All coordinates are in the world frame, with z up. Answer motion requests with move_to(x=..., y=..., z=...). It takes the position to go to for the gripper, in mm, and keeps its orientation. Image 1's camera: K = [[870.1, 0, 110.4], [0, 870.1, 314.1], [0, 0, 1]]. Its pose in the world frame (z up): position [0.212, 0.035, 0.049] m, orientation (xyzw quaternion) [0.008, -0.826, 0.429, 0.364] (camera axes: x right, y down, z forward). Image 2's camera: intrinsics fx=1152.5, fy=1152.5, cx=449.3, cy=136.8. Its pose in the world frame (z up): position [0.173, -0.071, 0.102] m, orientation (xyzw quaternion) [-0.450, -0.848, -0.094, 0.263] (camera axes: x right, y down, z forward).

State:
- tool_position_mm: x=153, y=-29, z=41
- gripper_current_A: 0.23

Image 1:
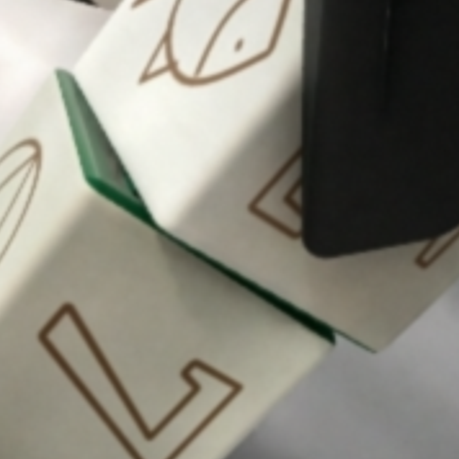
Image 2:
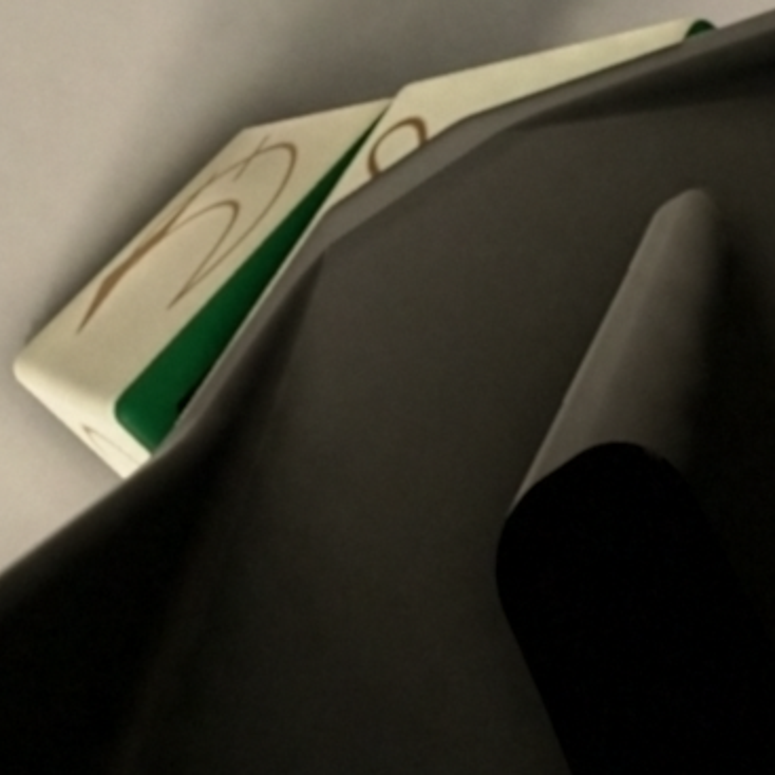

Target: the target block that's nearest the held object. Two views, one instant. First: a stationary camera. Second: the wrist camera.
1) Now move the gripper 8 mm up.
move_to(x=153, y=-29, z=49)

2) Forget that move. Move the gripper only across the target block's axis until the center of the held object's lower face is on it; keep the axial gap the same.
move_to(x=155, y=-31, z=41)

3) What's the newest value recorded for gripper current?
0.23 A
